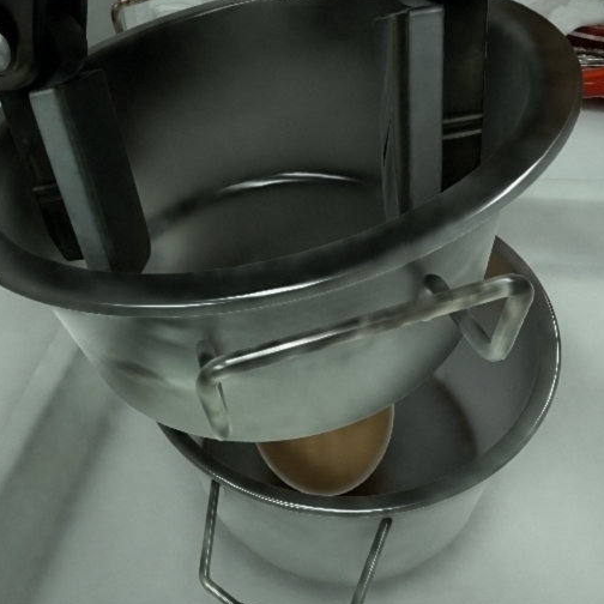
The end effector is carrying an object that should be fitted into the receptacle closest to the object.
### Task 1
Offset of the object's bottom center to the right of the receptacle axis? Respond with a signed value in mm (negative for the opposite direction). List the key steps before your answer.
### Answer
Bottom at (271, 285), receptacle at (332, 314)
Gap along the axis ≈ 10.1 mm
Pushed straight in, it lands at (275, 314)
Its miss has a component of 56.9 px to the left
Scale that way ≈ 4.21 px/mm
Offset = 56.9 / 4.21 = 13.5 mm
Answer: -13.5
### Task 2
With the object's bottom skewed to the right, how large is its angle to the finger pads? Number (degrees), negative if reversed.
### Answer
0
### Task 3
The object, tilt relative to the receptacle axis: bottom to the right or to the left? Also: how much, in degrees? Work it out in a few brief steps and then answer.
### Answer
Bottom at (271, 285)
30 mm back along its center line: (248, 170)
If it were straight, that would be at (255, 174)
The difference has a component of 7.7 px to the left
At about 5.35 px/mm, that's 7.7 / 5.35 = 1.4 mm
Its tail end leans asin(1.4 / 30) = 3° that way, so its bottom points to the right
Answer: Right, 3°
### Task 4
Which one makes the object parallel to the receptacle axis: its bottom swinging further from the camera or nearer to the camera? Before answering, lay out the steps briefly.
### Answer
Bottom at (271, 285)
30 mm back along its center line: (248, 170)
If it were straight, that would be at (255, 174)
The difference has a component of 5.7 px further from the camera
At about 3.18 px/mm, that's 5.7 / 3.18 = 1.8 mm
Its tail end leans asin(1.8 / 30) = 3° that way, so its bottom points nearer to the camera
Answer: Further
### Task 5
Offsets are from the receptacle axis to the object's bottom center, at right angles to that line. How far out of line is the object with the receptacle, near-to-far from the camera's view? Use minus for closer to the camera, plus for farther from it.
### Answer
+1.6 mm
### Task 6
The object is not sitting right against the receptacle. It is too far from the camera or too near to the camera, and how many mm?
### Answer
Too far from the camera, by 1.6 mm.
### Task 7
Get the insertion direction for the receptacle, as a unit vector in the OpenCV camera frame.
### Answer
[0.16, 0.61, 0.77]
